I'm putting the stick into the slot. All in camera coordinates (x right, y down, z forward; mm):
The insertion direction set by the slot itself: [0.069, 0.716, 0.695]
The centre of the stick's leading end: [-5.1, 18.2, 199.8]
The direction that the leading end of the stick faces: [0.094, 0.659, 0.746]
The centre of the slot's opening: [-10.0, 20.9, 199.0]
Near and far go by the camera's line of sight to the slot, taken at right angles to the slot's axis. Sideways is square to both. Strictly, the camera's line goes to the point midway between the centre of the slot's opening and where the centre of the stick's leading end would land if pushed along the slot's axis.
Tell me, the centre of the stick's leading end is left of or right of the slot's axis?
right
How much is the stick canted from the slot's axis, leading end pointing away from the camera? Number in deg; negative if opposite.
+4.1
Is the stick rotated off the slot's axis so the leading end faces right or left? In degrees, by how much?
2.0 degrees right
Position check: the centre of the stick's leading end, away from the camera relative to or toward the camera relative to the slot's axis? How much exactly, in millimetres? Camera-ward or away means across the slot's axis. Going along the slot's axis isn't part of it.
1.7 mm away
